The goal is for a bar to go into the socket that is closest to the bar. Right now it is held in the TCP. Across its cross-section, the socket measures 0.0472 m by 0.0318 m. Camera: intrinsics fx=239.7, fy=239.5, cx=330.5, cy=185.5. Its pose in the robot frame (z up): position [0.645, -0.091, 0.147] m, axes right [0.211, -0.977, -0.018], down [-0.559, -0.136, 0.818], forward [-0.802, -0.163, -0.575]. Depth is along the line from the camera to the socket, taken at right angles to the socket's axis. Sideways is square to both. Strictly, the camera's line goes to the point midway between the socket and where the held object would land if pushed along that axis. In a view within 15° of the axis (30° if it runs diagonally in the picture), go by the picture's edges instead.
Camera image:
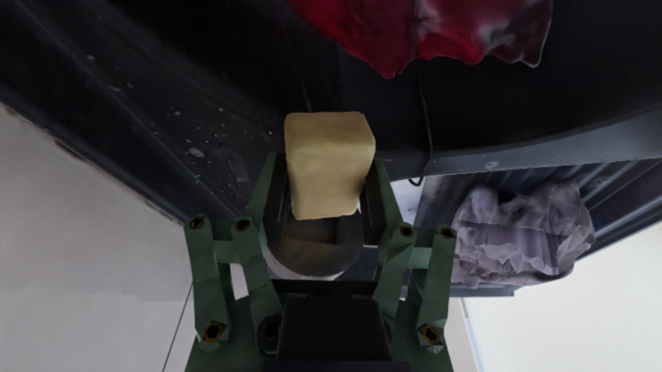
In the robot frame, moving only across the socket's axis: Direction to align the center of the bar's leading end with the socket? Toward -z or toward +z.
+z

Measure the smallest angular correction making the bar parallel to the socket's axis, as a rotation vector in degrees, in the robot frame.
[0, -3, -12]

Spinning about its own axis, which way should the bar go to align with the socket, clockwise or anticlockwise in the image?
It should go clockwise.

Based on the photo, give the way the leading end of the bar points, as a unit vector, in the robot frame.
[-0.99, -0.13, 0.05]

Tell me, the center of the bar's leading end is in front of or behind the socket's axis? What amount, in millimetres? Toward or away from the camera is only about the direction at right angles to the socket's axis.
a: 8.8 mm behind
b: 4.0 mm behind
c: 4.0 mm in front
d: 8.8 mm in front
a

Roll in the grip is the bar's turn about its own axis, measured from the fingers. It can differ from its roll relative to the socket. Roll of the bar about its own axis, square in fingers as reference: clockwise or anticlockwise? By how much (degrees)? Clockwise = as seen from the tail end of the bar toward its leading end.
10° anticlockwise

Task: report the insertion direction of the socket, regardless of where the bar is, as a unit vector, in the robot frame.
[-1.00, 0.08, 0.00]

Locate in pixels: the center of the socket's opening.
(316, 222)

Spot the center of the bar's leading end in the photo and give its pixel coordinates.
(322, 203)

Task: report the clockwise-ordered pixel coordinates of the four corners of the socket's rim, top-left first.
(289, 200), (344, 209), (345, 246), (283, 237)

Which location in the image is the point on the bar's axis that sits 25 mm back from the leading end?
(324, 182)

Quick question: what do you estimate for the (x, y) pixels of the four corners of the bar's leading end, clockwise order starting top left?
(292, 191), (346, 186), (354, 215), (295, 221)

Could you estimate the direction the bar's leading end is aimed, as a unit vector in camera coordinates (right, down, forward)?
[-0.09, 0.61, 0.79]

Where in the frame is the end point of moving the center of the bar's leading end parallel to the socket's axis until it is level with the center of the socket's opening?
(317, 212)

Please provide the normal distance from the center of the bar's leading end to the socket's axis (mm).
9.4
